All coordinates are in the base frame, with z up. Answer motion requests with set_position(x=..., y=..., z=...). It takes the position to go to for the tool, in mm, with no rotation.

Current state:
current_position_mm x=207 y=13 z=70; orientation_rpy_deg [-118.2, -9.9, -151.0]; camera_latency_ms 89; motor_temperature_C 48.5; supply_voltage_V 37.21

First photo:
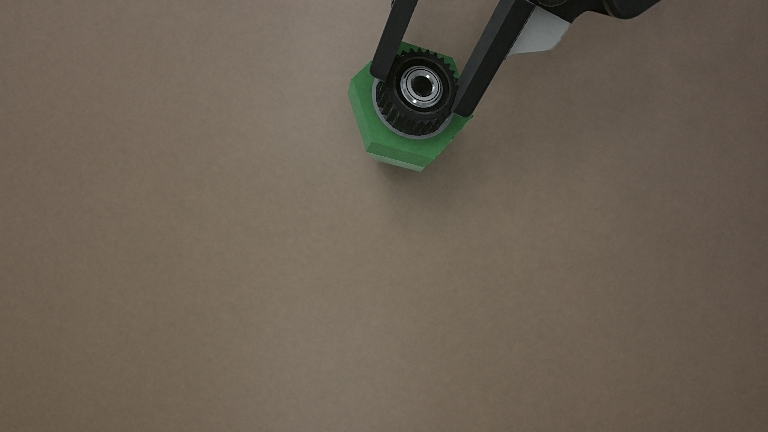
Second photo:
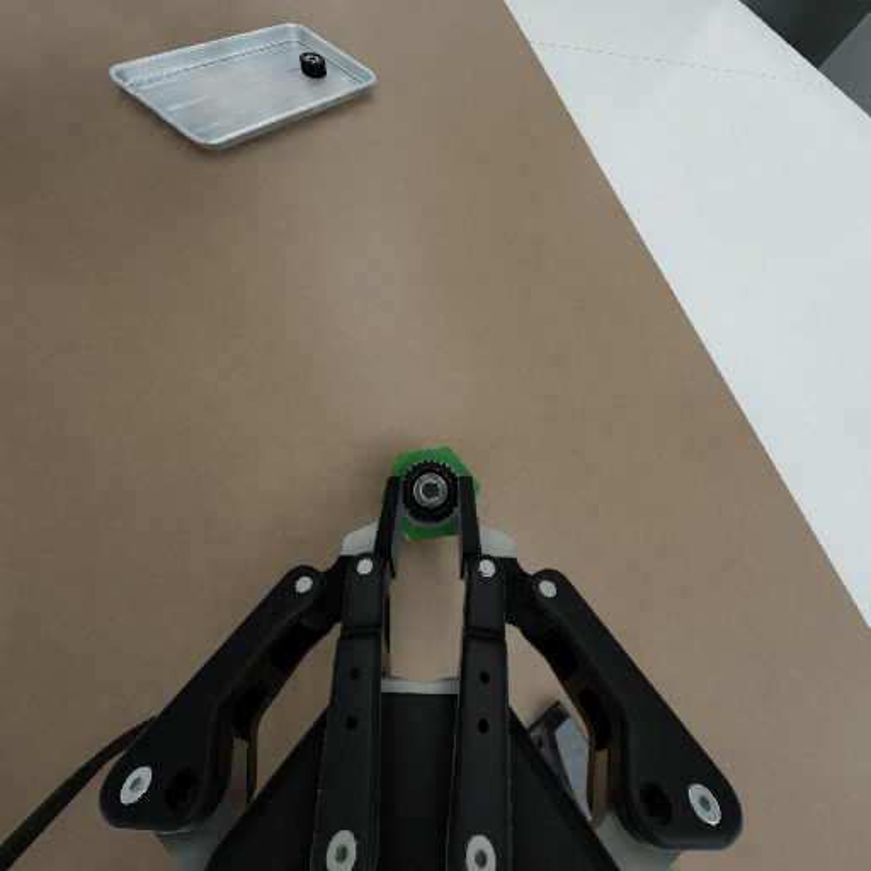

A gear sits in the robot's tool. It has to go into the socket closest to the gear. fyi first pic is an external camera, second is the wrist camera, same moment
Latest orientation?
[-118.2, -9.9, -151.0]
